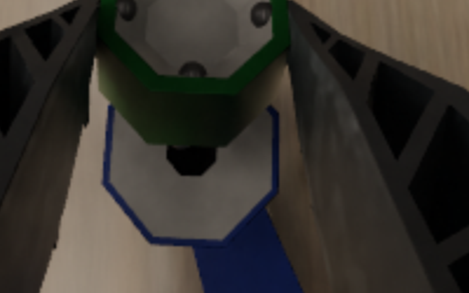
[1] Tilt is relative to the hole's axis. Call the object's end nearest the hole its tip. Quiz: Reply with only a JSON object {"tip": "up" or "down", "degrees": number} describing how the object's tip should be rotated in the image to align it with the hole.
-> {"tip": "up", "degrees": 30.4}
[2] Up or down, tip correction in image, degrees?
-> Up 30.4°
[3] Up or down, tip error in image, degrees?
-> Down 30.4°
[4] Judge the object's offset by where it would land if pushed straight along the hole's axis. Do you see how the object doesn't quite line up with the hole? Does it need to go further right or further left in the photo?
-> It needs to go further right.
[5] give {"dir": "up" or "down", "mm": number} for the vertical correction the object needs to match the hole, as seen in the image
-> {"dir": "down", "mm": 3}
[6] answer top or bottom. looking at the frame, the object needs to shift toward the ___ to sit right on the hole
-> bottom
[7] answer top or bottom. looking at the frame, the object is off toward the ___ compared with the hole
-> top
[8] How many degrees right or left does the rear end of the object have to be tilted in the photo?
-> 3.5° left.
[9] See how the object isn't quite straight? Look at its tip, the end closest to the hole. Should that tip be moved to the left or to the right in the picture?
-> Right
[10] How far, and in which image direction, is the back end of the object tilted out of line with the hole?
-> 3.5° to the right
